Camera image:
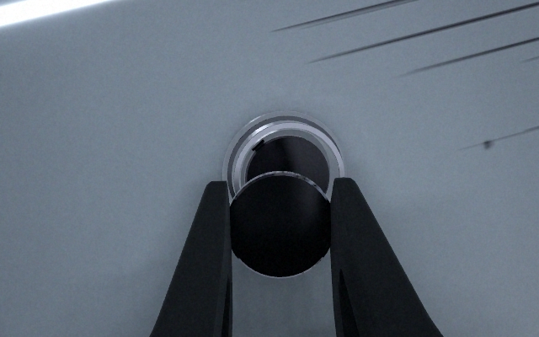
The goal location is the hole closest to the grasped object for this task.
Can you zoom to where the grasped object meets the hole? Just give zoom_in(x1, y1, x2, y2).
zoom_in(130, 50, 400, 320)
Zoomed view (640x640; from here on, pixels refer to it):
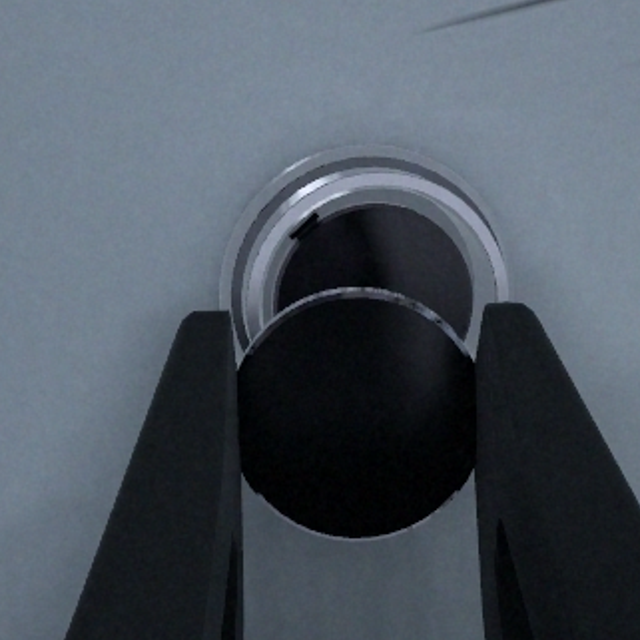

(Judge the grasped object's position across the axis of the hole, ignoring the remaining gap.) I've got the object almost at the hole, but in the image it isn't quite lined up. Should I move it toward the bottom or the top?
top

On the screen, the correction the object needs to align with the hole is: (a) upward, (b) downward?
(a) upward

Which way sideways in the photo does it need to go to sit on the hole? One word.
right

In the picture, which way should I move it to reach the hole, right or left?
right

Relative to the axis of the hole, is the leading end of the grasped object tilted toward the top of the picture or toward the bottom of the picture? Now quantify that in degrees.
0 degrees

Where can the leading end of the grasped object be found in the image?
x=355, y=408

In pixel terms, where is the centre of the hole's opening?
x=379, y=305

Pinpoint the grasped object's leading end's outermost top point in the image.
x=356, y=284

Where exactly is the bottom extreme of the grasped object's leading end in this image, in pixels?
x=355, y=529

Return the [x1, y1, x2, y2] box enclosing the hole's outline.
[262, 190, 492, 419]

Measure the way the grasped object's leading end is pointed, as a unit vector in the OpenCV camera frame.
[-0.02, -0.18, 0.98]

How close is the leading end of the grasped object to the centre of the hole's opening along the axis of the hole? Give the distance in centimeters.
Can't tell exactly when looking along the axis: about 1.5 to 2.9 cm. A side view would help.

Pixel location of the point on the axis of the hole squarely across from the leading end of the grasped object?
x=429, y=360

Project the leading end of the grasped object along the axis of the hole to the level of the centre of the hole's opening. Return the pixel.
x=317, y=345
